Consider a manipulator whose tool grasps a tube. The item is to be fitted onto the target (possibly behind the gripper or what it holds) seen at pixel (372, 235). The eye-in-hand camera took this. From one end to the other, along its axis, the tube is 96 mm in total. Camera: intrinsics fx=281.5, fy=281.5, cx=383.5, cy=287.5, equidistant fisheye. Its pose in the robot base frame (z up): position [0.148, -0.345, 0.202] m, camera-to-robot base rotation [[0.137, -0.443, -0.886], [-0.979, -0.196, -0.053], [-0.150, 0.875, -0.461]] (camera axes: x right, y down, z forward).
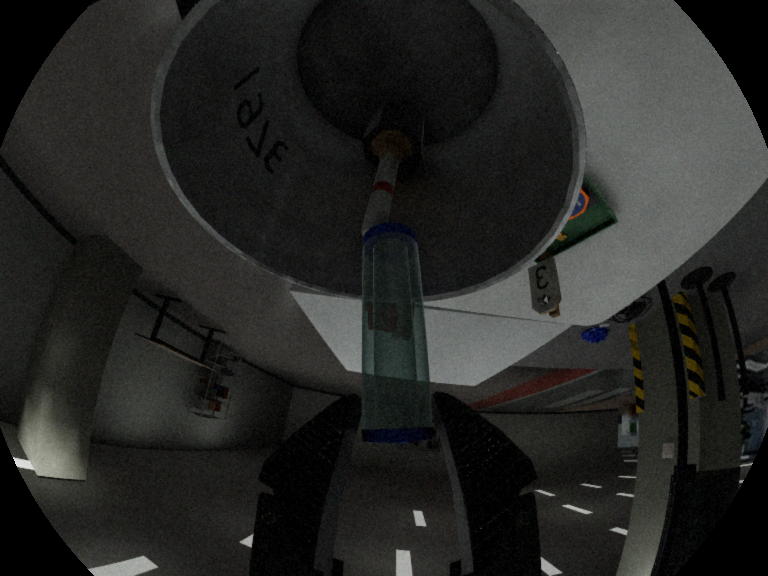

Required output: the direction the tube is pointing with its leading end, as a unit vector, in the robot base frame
[-0.03, 0.17, -0.98]

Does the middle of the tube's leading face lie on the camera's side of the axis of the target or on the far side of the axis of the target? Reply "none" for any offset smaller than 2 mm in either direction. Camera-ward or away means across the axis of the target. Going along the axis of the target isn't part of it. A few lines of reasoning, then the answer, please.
Leading end at [389, 239], target at [372, 235]
Gap along the axis ≈ 3.0 mm
Pushed straight on, it lands at [390, 235]
Its miss has a component of 3.7 px towards the camera
Scale that way ≈ 1.16 px/mm
Offset = 3.7 / 1.16 = 3.2 mm
So: Camera's side

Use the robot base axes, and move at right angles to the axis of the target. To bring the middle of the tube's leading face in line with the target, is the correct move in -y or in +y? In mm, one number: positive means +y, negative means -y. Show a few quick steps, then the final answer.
Move right ≈ -9.4 mm, along [0.01, -1.00, 0.00]
Move away from the camera ≈ 3.2 mm, along [-1.00, -0.01, 0.00]
y: -9.4 × -1.0 + 3.2 × -0.01 = 9.4 mm
So: +9.4

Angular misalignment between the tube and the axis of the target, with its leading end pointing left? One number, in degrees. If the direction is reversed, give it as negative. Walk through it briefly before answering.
Leading end at [389, 239]
50 mm back along its center line: [393, 332]
If it were straight, that would be at [373, 331]
The difference has a component of 19.7 px right
At about 2.3 px/mm, that's 19.7 / 2.3 = 8.6 mm
Its rear end leans asin(8.6 / 50) = 10° that way, so its leading end points left
So: +10

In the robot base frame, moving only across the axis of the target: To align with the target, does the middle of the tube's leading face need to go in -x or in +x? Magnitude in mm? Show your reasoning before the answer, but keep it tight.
Move right ≈ -9.4 mm, along [0.01, -1.00, 0.00]
Move away from the camera ≈ 3.2 mm, along [-1.00, -0.01, 0.00]
x: -9.4 × 0.01 + 3.2 × -1.0 = -3.3 mm
So: 3.3 mm -x

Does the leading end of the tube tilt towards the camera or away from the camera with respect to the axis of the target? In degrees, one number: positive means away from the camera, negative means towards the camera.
+2

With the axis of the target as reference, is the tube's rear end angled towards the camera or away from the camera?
Towards
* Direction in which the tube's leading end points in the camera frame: [-0.02, -0.88, 0.47]
